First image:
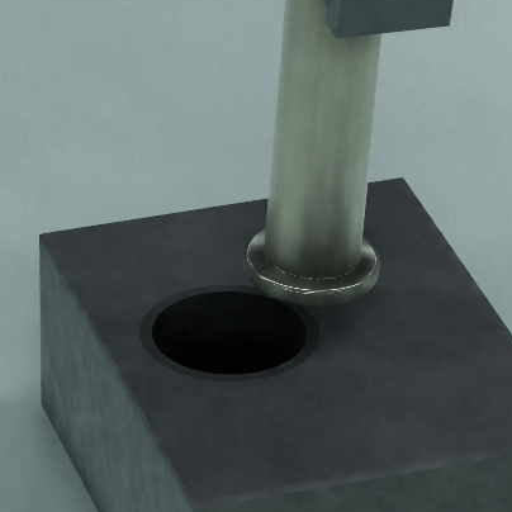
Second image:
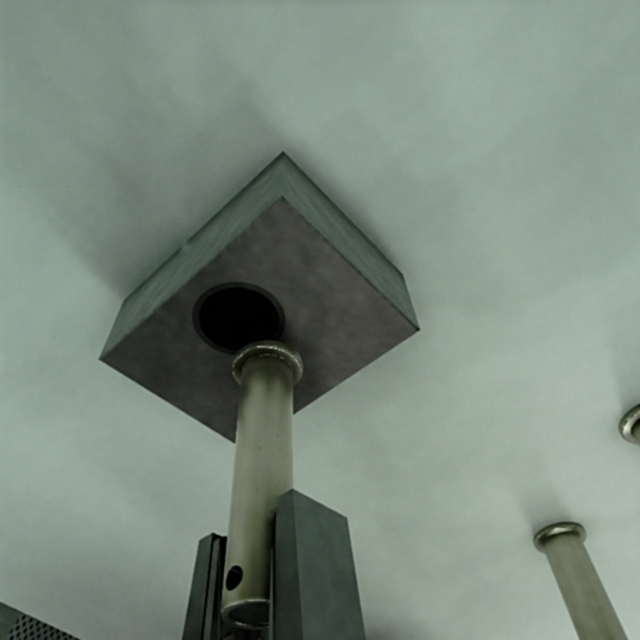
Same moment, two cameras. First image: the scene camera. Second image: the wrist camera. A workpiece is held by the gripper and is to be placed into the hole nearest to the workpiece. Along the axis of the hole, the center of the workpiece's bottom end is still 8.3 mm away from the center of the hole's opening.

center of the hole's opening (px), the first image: (229, 332)
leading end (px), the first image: (310, 270)
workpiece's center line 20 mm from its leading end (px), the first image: (321, 147)
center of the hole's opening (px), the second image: (239, 320)
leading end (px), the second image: (267, 364)
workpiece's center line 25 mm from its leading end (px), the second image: (264, 440)
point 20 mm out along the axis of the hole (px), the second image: (232, 370)
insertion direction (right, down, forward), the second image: [-0.05, -0.61, 0.79]
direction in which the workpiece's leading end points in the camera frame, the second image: [-0.05, -0.65, 0.76]
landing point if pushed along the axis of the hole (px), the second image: (268, 344)
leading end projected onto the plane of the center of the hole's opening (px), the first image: (309, 321)

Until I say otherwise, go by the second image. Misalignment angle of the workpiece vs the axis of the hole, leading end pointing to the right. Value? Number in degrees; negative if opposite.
-1

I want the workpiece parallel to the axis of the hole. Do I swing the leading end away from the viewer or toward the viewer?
away

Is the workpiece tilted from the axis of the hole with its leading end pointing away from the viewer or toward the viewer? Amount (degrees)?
3° toward

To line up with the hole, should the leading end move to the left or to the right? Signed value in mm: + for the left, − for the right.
9

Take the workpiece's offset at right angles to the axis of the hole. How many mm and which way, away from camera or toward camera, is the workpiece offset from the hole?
8 mm away from the camera.
